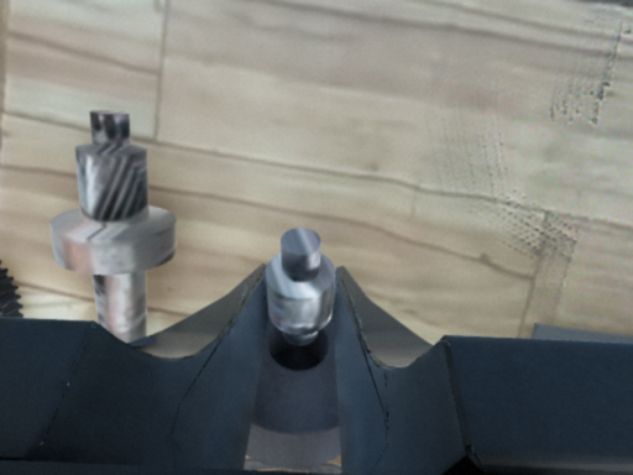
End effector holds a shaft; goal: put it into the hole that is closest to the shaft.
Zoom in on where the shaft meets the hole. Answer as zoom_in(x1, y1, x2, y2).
zoom_in(160, 190, 390, 420)
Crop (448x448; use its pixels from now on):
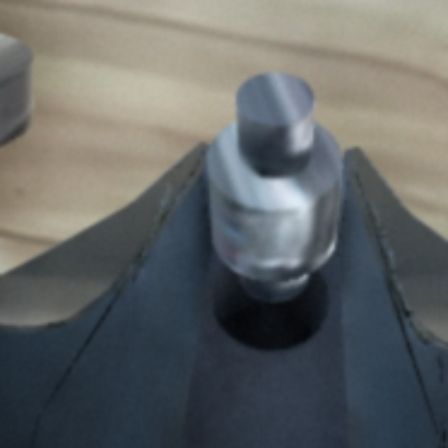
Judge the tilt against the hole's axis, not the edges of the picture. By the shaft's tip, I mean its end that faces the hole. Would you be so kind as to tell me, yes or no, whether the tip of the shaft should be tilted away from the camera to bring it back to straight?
Yes
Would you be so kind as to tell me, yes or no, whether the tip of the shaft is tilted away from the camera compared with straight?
No
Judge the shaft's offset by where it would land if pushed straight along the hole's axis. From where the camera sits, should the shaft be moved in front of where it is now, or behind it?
behind
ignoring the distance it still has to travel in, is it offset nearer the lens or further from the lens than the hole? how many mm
nearer the lens, 5 mm
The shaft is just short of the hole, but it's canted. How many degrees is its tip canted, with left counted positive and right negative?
-4°
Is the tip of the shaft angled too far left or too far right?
Too far right
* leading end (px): [274, 273]
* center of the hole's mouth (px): [270, 296]
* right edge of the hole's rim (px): [329, 302]
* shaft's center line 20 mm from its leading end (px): [274, 200]
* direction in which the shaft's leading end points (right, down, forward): [-0.03, 0.76, 0.65]
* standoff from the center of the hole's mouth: 15 mm
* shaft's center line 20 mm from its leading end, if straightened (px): [281, 204]
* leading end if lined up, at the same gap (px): [274, 252]
